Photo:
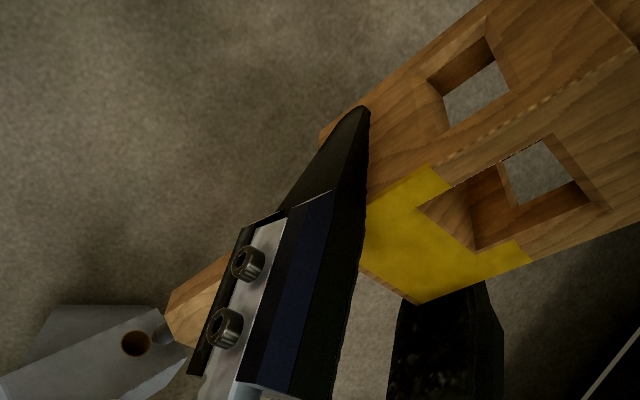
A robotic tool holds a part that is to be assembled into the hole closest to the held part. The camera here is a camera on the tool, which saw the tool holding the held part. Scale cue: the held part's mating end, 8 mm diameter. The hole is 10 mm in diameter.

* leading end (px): [156, 338]
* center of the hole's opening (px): [135, 343]
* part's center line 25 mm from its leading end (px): [188, 319]
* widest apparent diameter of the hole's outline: 28 px
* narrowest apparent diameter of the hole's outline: 24 px
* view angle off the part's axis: 28.1 deg
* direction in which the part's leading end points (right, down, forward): [-0.69, 0.46, 0.56]
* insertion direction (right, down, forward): [-0.52, 0.67, 0.53]
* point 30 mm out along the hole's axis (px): [160, 301]
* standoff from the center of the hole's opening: 2.4 mm
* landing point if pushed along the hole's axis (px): [154, 341]
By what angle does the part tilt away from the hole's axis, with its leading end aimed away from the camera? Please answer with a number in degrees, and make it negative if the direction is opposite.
6.9
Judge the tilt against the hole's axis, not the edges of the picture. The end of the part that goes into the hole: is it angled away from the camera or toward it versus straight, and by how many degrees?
Away from the camera, 6.9°
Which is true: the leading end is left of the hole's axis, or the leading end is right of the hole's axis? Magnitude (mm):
5.7 mm right
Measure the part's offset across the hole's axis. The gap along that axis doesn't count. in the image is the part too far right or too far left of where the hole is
too far right
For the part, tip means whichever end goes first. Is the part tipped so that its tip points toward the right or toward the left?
Its tip points toward the left.
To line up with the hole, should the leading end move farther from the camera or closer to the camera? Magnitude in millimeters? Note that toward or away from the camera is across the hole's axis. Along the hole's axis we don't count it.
4.0 mm closer
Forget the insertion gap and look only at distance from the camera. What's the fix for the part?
Move it toward the camera.
